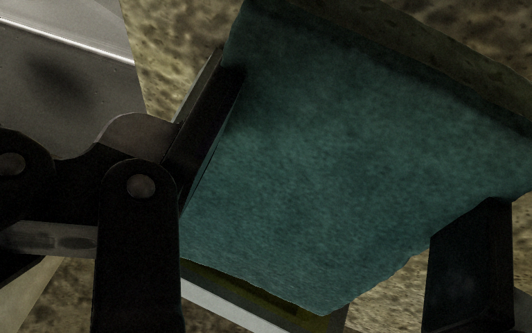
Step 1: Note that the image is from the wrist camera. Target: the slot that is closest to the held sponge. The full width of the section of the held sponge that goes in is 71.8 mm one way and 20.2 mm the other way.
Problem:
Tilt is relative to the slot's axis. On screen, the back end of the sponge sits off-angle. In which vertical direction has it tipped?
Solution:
Up

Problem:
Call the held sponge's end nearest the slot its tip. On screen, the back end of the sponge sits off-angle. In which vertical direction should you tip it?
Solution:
Down

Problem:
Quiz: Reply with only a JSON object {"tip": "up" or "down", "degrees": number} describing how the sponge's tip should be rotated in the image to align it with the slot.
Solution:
{"tip": "up", "degrees": 13}

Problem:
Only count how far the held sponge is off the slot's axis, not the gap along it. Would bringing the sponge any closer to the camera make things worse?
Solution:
Yes

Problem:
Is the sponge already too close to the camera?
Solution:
Yes

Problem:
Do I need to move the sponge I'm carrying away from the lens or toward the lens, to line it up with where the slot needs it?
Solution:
I need to move it away from the lens.

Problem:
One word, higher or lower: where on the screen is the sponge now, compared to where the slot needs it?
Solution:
lower

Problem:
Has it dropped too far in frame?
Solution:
Yes

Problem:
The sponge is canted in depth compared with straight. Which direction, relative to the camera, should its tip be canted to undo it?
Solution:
Toward the camera
